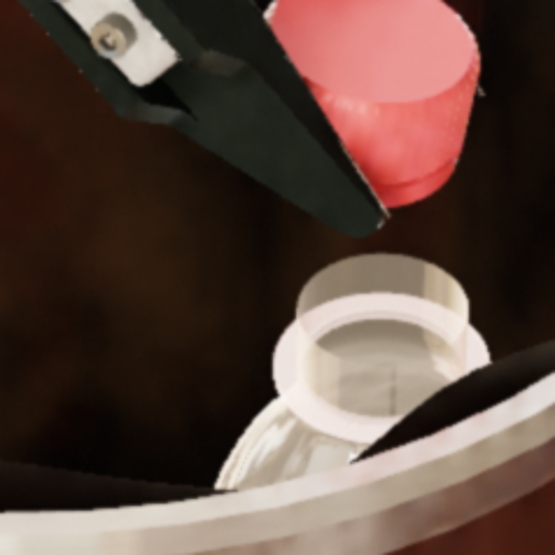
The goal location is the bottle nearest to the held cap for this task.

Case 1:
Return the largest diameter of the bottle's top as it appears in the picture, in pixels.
216

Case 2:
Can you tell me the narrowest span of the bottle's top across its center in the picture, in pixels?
144

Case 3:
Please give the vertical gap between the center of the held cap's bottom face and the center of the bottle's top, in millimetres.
50

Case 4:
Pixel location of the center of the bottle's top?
(381, 362)

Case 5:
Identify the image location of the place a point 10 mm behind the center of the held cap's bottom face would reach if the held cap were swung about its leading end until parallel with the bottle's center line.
(350, 76)

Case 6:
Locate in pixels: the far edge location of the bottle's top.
(382, 291)

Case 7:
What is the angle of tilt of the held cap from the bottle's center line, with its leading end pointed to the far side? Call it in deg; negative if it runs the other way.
2.1

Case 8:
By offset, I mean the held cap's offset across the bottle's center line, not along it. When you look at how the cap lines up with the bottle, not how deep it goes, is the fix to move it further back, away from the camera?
Yes

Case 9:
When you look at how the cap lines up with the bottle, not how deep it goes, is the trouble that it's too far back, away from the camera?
No

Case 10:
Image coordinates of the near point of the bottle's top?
(380, 437)

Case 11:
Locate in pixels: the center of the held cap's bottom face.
(349, 134)

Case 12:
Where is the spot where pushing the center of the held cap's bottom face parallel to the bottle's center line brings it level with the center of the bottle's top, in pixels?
(345, 397)

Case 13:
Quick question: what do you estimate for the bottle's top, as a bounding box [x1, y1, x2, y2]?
[274, 292, 489, 435]

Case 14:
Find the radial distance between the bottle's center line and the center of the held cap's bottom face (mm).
10
